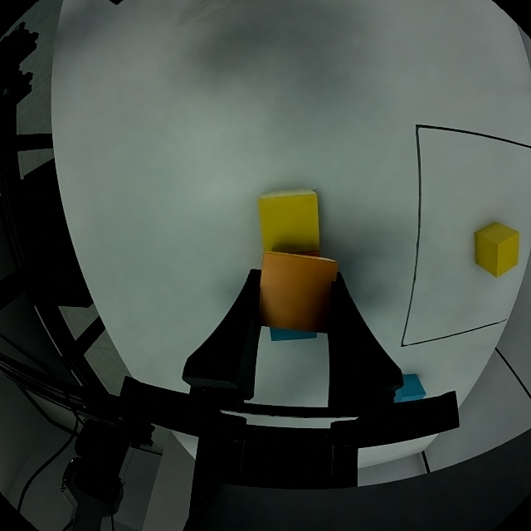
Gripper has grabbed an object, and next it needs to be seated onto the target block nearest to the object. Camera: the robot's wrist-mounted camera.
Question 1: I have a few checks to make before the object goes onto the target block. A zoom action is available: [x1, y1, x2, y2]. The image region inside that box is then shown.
[200, 210, 350, 360]
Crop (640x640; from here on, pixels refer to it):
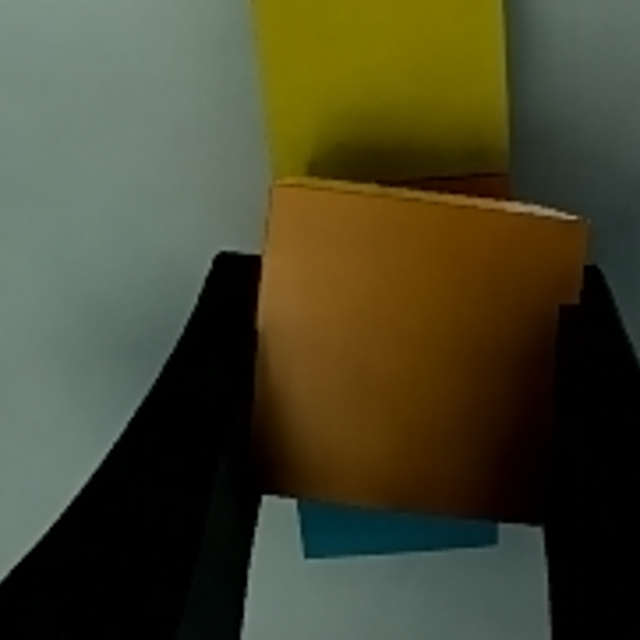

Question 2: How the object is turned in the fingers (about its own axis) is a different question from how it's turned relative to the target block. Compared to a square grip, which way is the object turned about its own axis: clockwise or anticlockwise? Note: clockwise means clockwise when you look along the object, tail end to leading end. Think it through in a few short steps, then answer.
Across its leading end, its midline runs from (279, 297) to (521, 326)
Square in the fingers, that would run from (278, 308) to (522, 315)
So it's rolled about 5° clockwise
Answer: clockwise

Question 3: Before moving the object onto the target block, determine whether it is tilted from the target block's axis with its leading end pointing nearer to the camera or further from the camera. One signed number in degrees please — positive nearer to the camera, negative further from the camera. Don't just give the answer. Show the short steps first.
Leading end at (400, 312)
30 mm back along its center line: (408, 346)
If it were straight, that would be at (412, 414)
The difference has a component of 61.4 px nearer to the camera
At about 6.27 px/mm, that's 61.4 / 6.27 = 9.8 mm
Its tail end leans asin(9.8 / 30) = 19° that way, so its leading end points further from the camera
Answer: -19

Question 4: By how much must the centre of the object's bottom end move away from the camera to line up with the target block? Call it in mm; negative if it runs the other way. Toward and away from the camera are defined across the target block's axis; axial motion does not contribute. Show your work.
Leading end at (400, 312), target block at (399, 291)
Gap along the axis ≈ 12.8 mm
Pushed straight on, it lands at (396, 277)
Its miss has a component of 13.4 px nearer to the camera
Scale that way ≈ 5.14 px/mm
Offset = 13.4 / 5.14 = 2.6 mm
Answer: 2.6

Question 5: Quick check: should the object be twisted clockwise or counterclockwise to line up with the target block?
counterclockwise

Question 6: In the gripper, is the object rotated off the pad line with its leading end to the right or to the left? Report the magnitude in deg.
left, 2°
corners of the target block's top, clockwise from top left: (271, 192), (511, 172), (514, 380), (295, 397)
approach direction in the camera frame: [0.05, -0.40, 0.91]
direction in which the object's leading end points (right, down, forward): [0.08, -0.08, 0.99]
